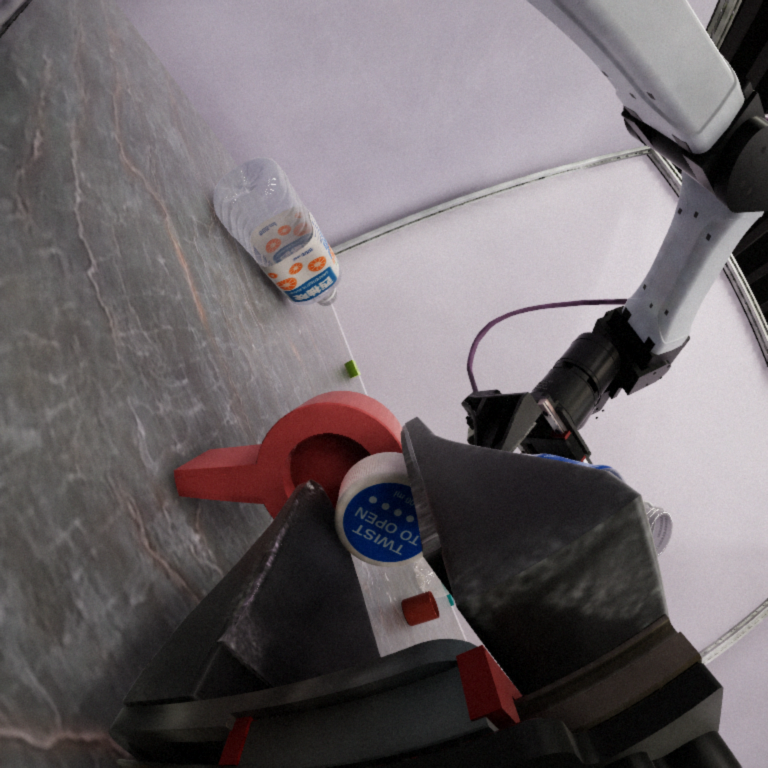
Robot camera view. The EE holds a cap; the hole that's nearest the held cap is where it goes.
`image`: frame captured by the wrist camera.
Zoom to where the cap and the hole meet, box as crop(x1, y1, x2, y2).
crop(200, 340, 520, 660)
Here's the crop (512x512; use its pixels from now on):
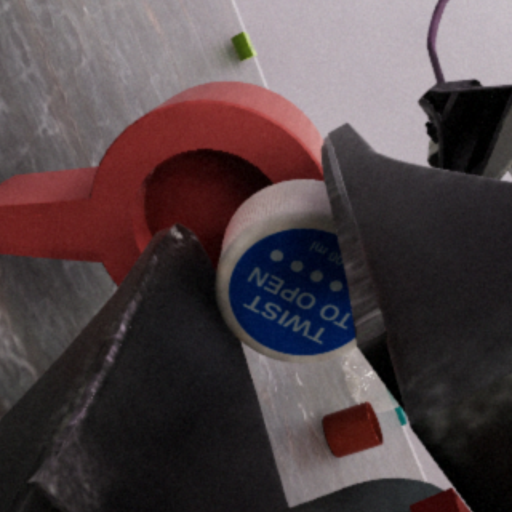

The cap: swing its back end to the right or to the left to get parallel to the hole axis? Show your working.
Leading end at x=303, y=254
10 mm back along its center line: x=303, y=279
If it were straight, that would be at x=302, y=276
The difference has a component of 2.0 px to the right
At about 5.73 px/mm, that's 2.0 / 5.73 = 0.3 mm
Its back end leans asin(0.3 / 10) = 2° that way, so its leading end points to the left
Answer: left

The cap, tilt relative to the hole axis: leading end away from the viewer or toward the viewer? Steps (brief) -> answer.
If it were straight, the cap would be seen about 23° from end-on
It's seen about 26° from end-on
Its back end leans 26 - 23 = 3° away from the viewer, so its leading end points toward the viewer
Answer: toward

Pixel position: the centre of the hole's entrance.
x=208, y=226

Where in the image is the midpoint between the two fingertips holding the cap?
x=294, y=248

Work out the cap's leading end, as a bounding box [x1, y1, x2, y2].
[222, 179, 384, 322]

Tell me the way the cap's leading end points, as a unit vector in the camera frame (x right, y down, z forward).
[0.02, -0.16, 0.99]

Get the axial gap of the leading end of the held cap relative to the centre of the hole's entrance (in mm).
6.0

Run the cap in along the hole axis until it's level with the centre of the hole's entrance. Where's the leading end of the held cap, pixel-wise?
x=304, y=243

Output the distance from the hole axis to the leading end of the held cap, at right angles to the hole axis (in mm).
19.2
